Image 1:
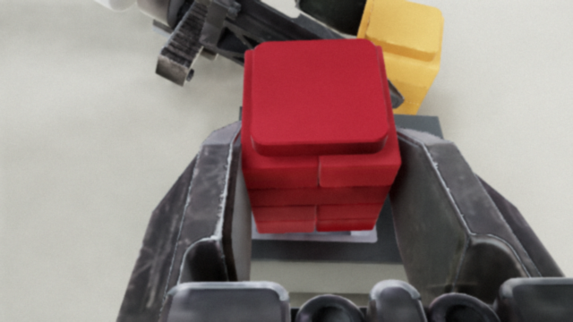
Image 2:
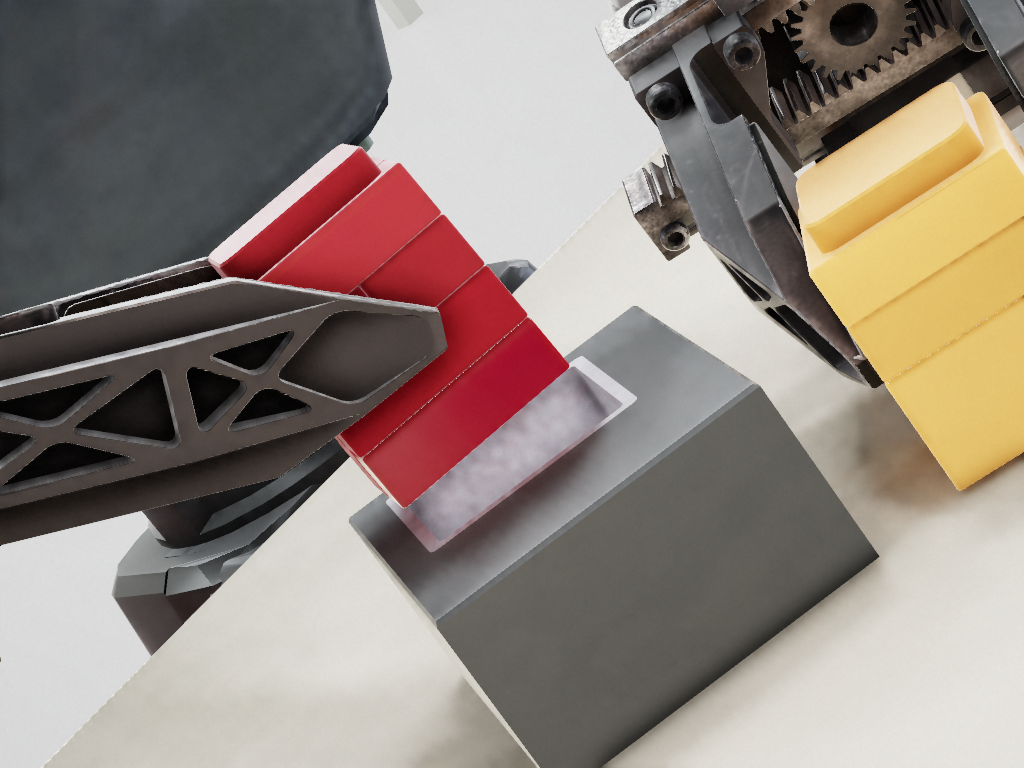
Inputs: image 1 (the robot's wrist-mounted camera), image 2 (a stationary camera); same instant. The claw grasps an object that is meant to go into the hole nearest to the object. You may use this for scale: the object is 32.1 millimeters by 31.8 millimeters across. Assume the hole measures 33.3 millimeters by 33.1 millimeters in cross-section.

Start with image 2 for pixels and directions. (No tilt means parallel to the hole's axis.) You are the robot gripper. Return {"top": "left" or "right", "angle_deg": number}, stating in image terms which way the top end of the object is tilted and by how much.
{"top": "left", "angle_deg": 4}
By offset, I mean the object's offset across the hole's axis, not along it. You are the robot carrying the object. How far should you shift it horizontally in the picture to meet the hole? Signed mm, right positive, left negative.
+2.4 mm
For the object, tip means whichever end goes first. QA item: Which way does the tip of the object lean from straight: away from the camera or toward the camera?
The tip leans 6° toward the camera.
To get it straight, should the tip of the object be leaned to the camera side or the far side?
Lean it 6° to the far side.
